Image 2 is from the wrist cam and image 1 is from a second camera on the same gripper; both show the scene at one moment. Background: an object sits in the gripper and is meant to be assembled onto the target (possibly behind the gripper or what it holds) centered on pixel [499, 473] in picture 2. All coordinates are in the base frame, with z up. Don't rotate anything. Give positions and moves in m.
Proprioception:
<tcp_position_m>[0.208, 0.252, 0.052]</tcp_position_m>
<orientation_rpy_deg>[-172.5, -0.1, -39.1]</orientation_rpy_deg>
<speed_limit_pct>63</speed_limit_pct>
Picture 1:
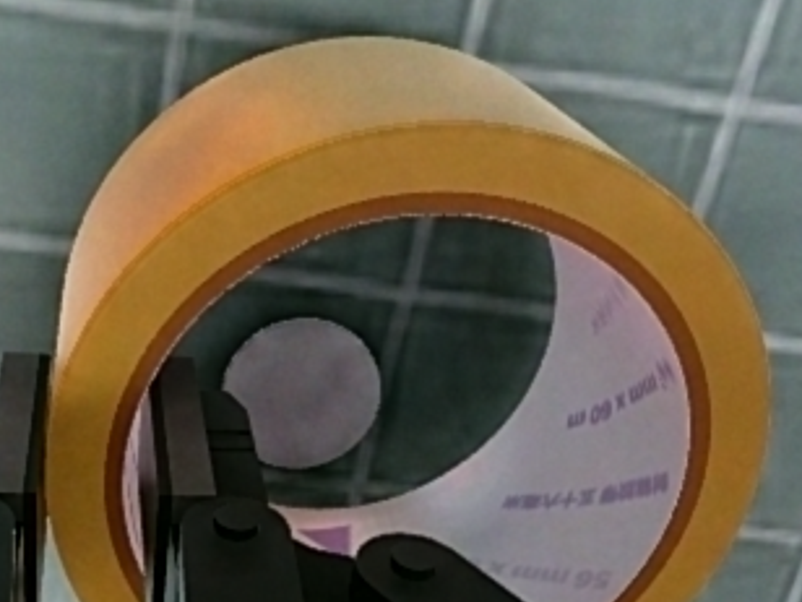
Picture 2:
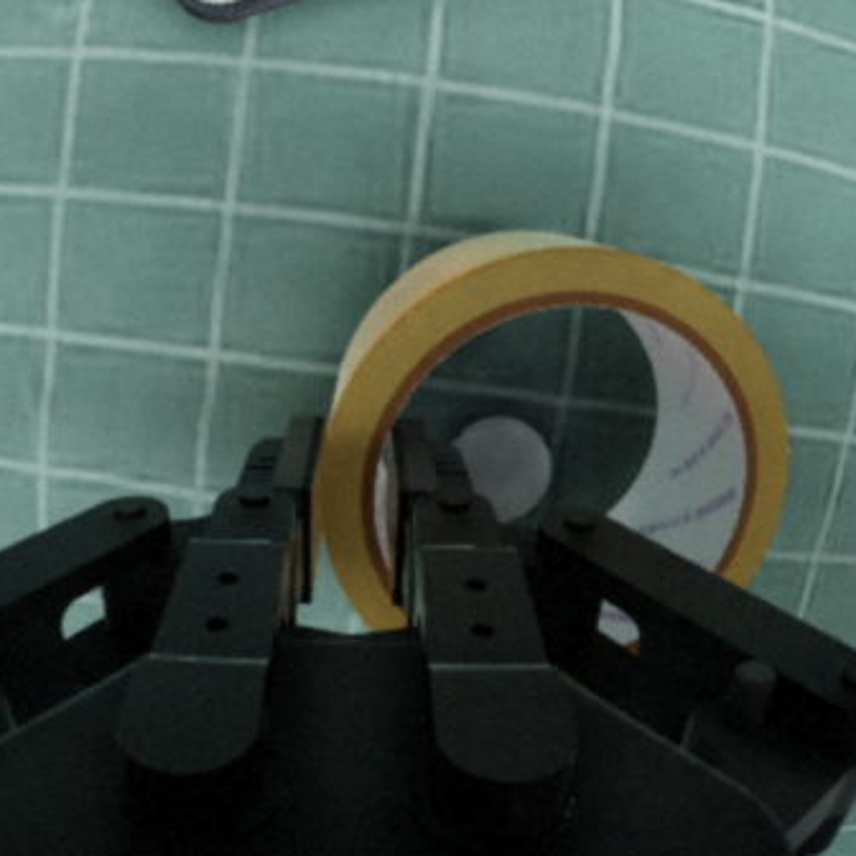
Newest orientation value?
[-172.5, -0.1, -39.1]
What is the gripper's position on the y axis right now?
0.252
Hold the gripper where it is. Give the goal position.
[0.208, 0.252, 0.052]
